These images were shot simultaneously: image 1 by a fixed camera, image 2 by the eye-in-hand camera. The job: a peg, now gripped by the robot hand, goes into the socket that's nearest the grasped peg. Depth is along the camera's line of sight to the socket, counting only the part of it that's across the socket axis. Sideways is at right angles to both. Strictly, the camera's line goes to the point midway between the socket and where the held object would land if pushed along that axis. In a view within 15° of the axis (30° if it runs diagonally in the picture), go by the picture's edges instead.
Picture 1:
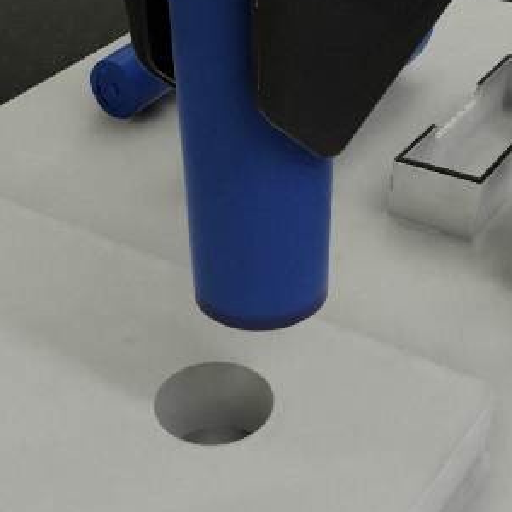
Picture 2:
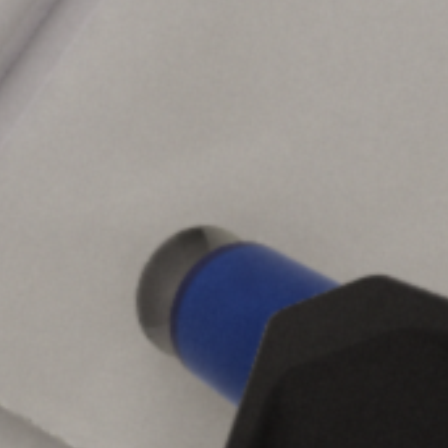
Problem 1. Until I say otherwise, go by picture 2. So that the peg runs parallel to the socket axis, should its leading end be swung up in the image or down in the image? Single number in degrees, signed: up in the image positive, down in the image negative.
-1.2
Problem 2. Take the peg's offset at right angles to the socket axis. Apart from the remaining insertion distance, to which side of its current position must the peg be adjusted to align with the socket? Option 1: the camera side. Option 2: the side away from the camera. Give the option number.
2
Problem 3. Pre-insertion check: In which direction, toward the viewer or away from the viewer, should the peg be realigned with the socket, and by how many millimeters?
Away from the viewer, 8.2 mm
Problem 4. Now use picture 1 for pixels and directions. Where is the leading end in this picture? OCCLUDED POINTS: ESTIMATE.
(260, 292)
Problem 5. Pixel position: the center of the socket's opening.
(213, 400)
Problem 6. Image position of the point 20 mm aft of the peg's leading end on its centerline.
(257, 136)
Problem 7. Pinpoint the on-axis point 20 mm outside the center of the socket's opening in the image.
(204, 286)
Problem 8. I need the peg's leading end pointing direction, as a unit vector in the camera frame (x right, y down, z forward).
[0.07, 0.73, 0.68]
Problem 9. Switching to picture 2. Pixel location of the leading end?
(234, 312)
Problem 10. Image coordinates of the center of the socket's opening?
(199, 293)
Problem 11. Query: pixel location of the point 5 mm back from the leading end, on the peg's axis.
(257, 326)
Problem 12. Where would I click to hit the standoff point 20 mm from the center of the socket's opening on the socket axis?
(280, 339)
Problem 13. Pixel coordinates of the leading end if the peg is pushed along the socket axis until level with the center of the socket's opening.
(149, 264)
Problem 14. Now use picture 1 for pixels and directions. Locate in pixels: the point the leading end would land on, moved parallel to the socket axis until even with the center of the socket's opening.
(264, 420)
